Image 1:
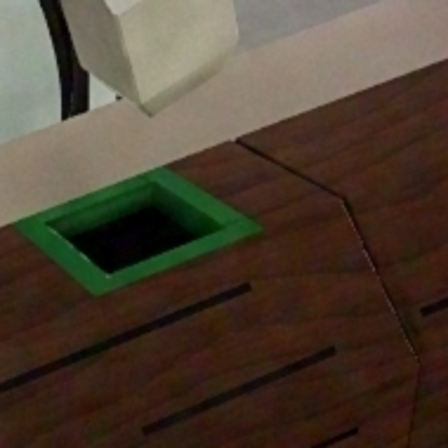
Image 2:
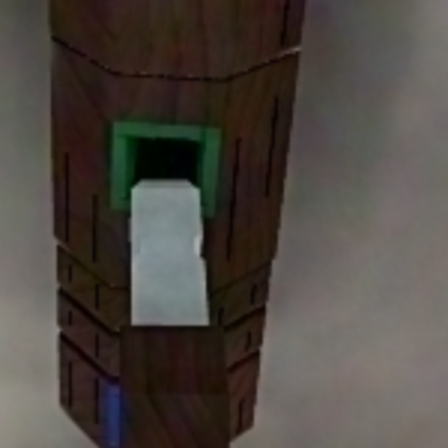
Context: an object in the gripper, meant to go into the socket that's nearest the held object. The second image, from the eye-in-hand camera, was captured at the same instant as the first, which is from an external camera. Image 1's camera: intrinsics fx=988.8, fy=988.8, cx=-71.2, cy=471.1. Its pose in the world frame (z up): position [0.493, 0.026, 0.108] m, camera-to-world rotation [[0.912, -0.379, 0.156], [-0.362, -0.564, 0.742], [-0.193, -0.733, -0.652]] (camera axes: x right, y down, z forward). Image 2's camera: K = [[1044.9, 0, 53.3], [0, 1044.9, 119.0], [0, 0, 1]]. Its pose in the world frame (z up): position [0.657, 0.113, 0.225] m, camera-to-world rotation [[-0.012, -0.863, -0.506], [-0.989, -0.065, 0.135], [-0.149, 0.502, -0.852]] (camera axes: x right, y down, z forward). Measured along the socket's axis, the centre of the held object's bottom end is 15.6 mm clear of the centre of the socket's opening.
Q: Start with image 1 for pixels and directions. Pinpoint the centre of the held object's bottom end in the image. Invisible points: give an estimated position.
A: [163, 81]
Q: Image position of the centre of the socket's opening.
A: [130, 225]
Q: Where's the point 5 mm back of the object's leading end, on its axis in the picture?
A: [153, 39]
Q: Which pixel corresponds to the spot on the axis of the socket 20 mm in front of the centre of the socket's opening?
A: [119, 51]
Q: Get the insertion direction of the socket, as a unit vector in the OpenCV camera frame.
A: [0.19, 0.73, 0.65]
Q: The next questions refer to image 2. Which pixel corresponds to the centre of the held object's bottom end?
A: [163, 195]
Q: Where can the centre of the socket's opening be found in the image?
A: [164, 170]
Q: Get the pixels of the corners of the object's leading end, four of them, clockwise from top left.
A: [136, 177], [192, 177], [190, 213], [136, 213]
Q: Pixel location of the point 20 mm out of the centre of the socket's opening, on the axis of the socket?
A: [157, 229]
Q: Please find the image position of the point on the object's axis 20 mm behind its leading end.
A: [167, 284]
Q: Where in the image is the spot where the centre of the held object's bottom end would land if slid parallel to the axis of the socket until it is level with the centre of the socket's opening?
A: [168, 150]
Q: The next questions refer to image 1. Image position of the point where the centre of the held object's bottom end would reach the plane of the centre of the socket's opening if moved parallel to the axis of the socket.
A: [168, 214]
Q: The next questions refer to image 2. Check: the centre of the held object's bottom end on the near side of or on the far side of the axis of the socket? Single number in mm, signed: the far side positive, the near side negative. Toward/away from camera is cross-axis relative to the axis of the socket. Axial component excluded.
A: -4.6
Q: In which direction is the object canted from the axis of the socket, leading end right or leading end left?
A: left
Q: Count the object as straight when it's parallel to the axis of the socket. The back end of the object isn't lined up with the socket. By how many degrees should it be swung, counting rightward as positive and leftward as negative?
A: -6°
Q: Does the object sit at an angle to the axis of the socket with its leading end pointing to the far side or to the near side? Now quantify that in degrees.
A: 14° to the near side
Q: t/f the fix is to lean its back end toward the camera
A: true
